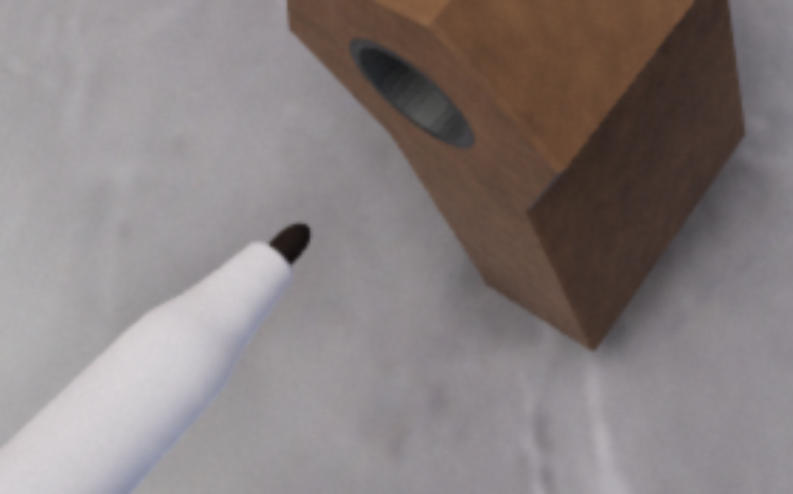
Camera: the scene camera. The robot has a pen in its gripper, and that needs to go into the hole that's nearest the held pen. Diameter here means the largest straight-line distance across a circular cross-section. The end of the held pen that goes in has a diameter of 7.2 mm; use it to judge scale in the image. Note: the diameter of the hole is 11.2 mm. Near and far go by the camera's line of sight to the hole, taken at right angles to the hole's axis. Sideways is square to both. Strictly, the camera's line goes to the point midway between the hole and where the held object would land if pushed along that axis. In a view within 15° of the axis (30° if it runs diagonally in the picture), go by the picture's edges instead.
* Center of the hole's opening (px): x=411, y=94
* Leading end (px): x=307, y=226
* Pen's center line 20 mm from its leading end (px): x=112, y=425
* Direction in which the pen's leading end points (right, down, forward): [0.55, -0.60, 0.58]
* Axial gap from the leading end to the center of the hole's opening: 13.1 mm
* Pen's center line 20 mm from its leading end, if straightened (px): x=123, y=437

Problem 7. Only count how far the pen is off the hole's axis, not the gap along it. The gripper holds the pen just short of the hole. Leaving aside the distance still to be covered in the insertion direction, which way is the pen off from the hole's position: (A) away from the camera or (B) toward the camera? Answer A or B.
A

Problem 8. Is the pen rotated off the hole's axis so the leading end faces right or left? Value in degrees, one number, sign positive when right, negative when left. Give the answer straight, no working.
+3

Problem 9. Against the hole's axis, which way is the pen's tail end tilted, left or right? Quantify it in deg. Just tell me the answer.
Left, 3°

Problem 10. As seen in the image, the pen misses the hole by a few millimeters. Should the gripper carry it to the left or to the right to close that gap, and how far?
To the left, 0.7 mm

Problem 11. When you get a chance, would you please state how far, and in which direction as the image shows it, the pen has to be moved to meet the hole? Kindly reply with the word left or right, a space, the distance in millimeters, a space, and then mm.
left 0.7 mm

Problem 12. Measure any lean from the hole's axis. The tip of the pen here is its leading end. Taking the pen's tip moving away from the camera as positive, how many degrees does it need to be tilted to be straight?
-12°
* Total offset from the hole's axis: 2.8 mm
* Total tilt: 13°
